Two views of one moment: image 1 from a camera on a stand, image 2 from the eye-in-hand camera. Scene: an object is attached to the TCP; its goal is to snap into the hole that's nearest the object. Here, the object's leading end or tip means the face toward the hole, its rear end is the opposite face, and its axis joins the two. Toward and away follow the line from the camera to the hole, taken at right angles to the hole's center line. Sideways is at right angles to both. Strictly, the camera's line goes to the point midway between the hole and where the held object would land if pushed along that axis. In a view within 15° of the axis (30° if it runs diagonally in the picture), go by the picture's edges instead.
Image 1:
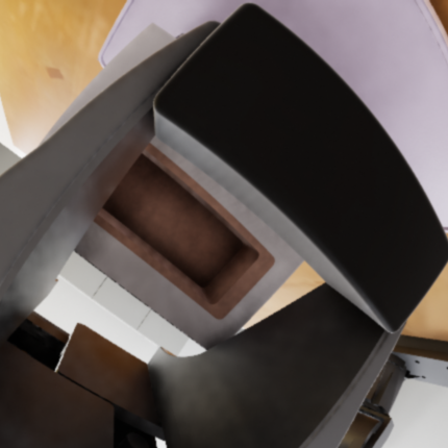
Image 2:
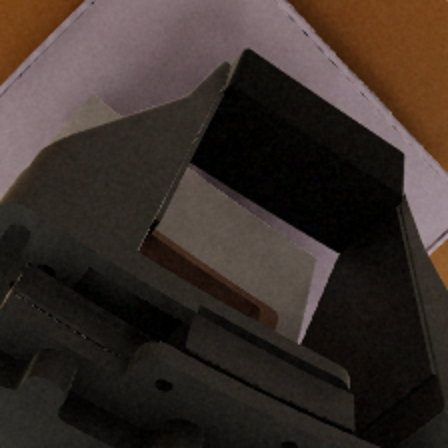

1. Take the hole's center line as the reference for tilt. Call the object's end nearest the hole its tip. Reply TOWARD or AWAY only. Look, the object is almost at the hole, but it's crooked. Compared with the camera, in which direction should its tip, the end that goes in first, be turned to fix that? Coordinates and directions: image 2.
TOWARD
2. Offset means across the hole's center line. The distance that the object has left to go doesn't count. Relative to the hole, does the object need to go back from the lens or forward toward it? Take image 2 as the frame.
Forward toward the lens, 23.8 mm.
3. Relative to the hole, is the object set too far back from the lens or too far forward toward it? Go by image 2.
Too far back from the lens, 23.8 mm.
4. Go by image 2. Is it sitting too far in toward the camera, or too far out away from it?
Too far out away from it
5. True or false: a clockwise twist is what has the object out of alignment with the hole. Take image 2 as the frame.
False
